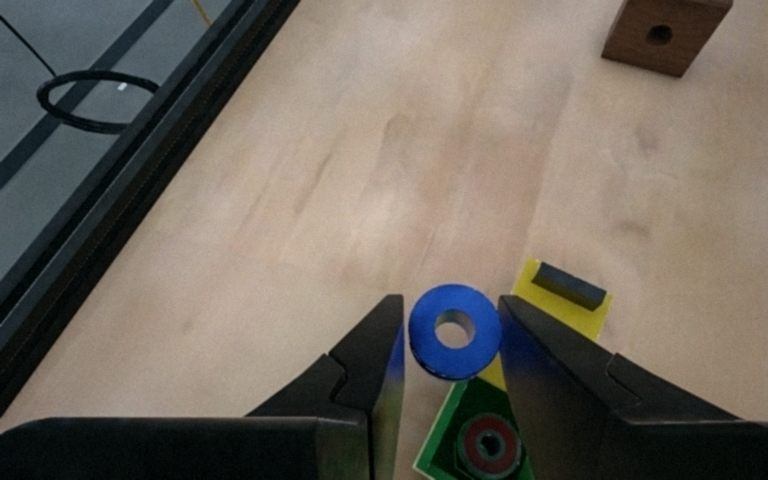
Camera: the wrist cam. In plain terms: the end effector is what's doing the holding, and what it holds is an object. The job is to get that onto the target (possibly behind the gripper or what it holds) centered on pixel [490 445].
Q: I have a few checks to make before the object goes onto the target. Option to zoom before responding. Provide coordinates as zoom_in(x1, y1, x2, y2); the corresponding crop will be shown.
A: zoom_in(310, 200, 590, 480)
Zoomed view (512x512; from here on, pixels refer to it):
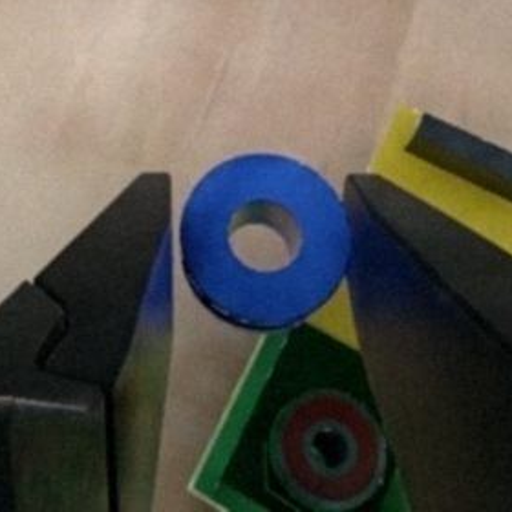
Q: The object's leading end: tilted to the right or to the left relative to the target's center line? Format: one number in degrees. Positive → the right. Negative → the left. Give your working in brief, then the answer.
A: Leading end at [256, 256]
10 mm back along its center line: [262, 241]
If it were straight, that would be at [264, 234]
The difference has a component of 2.6 px to the left
At about 8.29 px/mm, that's 2.6 / 8.29 = 0.3 mm
Its back end leans asin(0.3 / 10) = 2° that way, so its leading end points to the right
=> 2
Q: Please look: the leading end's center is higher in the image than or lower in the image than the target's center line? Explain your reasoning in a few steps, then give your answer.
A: Leading end at [256, 256], target at [330, 448]
Gap along the axis ≈ 44.7 mm
Pushed straight on, it lands at [232, 320]
Its miss has a component of 128.4 px toward the top of the picture
Scale that way ≈ 6.1 px/mm
Offset = 128.4 / 6.1 = 21.0 mm
=> Higher
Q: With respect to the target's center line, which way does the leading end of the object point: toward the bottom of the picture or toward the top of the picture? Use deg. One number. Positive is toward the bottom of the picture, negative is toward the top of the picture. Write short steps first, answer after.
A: Leading end at [256, 256]
10 mm back along its center line: [262, 241]
If it were straight, that would be at [264, 234]
The difference has a component of 6.6 px toward the bottom of the picture
At about 8.12 px/mm, that's 6.6 / 8.12 = 0.8 mm
Its back end leans asin(0.8 / 10) = 5° that way, so its leading end points toward the top of the picture
=> -5
